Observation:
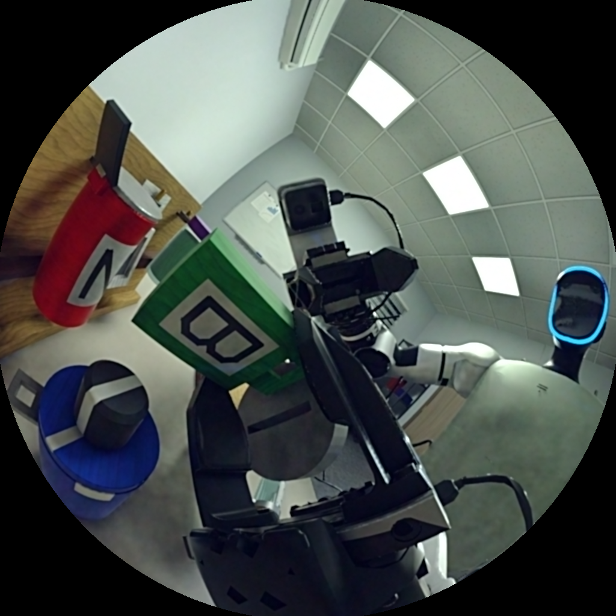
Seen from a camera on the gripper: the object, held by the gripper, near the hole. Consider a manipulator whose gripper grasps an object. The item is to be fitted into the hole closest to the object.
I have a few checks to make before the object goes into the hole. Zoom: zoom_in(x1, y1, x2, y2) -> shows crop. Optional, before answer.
zoom_in(50, 140, 380, 470)
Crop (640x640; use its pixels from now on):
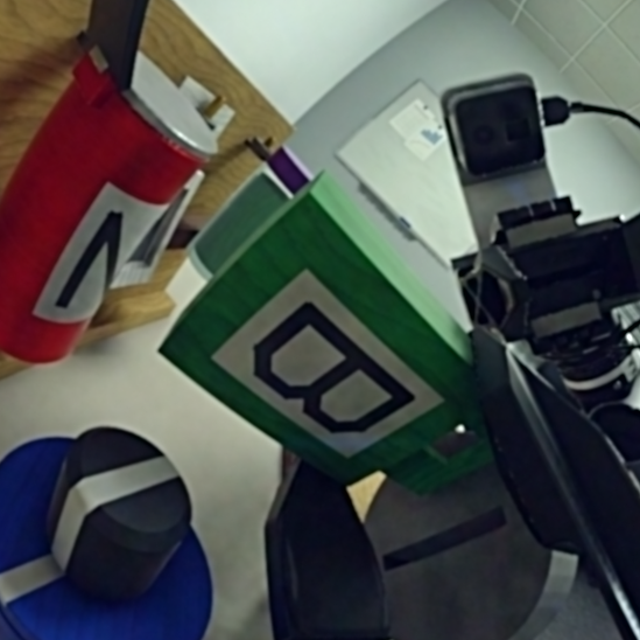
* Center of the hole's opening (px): x=438, y=542
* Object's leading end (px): x=480, y=462
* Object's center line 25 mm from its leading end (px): x=427, y=421
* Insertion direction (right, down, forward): [0.52, 0.54, 0.67]
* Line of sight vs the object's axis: 42.7 deg
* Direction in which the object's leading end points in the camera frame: [0.51, 0.63, 0.59]
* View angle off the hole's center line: 40.1 deg
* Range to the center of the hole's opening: 13.4 cm
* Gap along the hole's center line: 5.6 mm
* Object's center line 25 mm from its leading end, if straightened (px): x=425, y=431
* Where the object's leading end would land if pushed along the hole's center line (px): x=491, y=467
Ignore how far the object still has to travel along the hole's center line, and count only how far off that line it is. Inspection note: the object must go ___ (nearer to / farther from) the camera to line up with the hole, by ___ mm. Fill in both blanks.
Farther from, 8.8 mm
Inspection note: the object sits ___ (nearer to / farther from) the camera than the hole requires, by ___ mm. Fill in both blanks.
Nearer to, 8.8 mm
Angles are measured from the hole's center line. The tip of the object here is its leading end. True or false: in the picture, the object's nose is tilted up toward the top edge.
False
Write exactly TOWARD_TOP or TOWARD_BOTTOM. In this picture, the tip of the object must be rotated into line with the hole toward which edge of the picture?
TOWARD_TOP
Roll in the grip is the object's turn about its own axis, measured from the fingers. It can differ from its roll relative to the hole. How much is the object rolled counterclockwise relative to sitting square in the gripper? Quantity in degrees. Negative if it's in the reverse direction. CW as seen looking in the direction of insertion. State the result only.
-2.3
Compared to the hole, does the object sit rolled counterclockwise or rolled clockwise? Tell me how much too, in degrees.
2.2 deg counterclockwise
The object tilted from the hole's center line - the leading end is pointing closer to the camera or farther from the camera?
Closer
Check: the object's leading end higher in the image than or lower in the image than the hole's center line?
Higher
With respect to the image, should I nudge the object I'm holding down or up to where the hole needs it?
down
